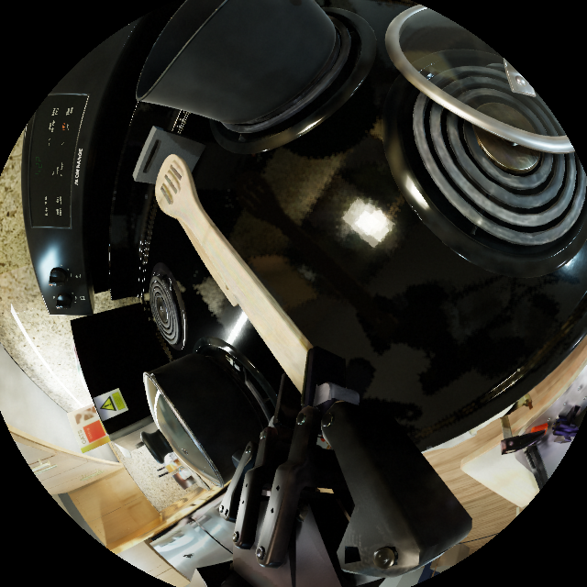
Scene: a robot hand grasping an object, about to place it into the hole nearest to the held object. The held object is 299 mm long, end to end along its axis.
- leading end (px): [162, 168]
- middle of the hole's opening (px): [152, 156]
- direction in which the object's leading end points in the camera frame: [-0.62, -0.73, 0.28]
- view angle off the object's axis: 27°

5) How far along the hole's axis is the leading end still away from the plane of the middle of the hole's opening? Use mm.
Can't tell exactly at this size: roughly 13 to 45 mm. A closer look would help.
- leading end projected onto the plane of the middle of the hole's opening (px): [157, 161]

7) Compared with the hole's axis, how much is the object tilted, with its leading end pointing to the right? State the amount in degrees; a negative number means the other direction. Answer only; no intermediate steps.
1

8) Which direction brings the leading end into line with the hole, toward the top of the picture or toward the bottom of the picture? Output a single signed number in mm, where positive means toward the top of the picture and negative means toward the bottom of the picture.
10.2

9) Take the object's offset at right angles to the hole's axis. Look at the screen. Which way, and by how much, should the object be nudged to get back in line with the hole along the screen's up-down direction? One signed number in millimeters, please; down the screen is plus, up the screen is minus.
-10.2 mm

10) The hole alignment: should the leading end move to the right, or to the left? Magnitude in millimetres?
left, 3.1 mm

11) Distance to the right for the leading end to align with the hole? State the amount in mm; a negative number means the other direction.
-3.1
